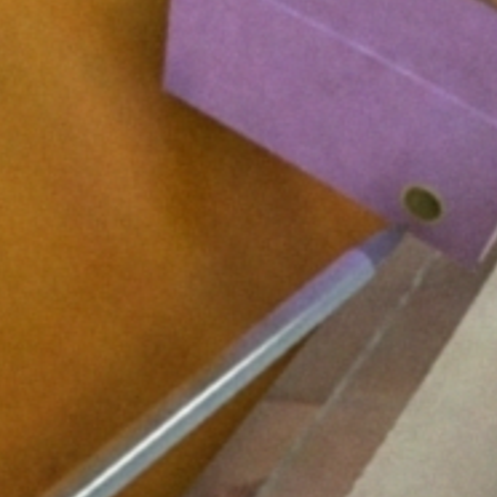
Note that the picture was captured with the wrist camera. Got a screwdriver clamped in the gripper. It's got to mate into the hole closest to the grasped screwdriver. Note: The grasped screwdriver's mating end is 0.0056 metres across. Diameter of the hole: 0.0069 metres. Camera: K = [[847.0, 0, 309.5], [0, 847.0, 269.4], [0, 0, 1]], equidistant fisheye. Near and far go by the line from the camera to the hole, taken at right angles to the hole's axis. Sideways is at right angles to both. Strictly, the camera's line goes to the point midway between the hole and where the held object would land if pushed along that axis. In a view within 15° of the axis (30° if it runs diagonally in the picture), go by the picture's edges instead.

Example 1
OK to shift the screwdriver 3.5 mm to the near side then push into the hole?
No. Tilt the screwdriver's back end 10° right, pivoting on its leading end. Then make that move, and guide it straight in.
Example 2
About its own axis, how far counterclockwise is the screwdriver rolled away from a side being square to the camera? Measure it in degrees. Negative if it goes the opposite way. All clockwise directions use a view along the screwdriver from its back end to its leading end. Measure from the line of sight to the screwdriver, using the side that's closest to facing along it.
7
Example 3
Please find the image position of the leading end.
(406, 226)
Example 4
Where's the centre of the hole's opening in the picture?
(422, 204)
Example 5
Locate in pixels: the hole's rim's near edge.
(431, 192)
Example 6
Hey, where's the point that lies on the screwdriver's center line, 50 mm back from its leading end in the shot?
(192, 402)
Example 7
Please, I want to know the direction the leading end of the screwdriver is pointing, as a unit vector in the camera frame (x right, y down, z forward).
[0.64, -0.50, 0.58]
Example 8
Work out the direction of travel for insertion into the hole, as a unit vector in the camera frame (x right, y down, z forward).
[0.52, -0.63, 0.58]
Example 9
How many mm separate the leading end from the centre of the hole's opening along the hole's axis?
2.9 mm
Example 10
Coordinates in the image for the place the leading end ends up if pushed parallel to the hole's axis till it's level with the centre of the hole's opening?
(414, 215)
